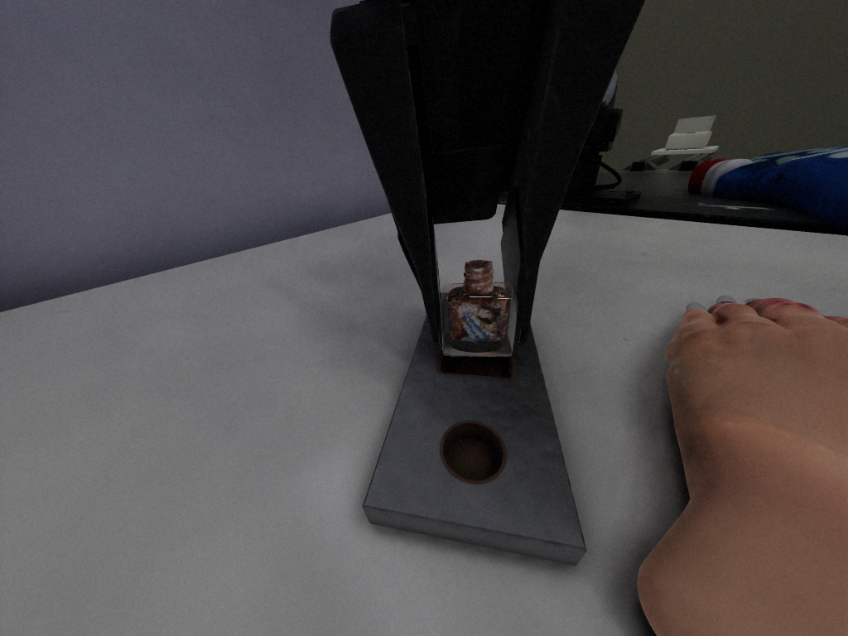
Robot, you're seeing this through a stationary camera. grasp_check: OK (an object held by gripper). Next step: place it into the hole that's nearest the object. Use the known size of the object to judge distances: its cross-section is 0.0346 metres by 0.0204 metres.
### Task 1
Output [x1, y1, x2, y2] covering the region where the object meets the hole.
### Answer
[330, 230, 540, 440]
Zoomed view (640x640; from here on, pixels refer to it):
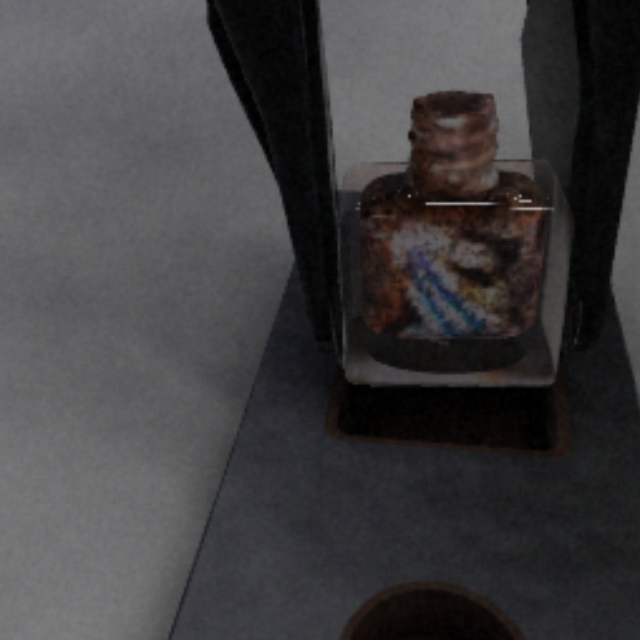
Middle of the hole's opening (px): [445, 396]
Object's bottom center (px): [445, 353]
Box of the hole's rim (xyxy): [333, 349, 560, 452]
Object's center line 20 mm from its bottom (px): [448, 254]
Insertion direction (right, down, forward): [0.08, 0.84, 0.54]
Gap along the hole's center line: 8 mm
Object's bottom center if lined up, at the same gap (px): [447, 360]
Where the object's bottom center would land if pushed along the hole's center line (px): [444, 389]

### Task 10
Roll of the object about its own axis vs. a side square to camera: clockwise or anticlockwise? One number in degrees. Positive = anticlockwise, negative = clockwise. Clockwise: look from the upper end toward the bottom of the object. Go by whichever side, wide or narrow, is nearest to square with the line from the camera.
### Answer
4

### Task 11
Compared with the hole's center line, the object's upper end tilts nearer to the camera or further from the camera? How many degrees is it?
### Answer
2° further

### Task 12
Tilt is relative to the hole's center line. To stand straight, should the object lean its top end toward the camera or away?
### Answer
toward

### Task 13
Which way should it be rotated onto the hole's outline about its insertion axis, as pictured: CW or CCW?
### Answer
CW

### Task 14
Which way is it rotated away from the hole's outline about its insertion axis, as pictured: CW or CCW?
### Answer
CCW

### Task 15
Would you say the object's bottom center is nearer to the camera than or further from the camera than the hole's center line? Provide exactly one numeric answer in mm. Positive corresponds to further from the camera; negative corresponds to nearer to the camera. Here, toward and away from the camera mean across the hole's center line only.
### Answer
2

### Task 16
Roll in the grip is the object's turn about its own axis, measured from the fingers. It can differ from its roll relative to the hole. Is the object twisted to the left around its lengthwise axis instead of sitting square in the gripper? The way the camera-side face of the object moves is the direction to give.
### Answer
Yes
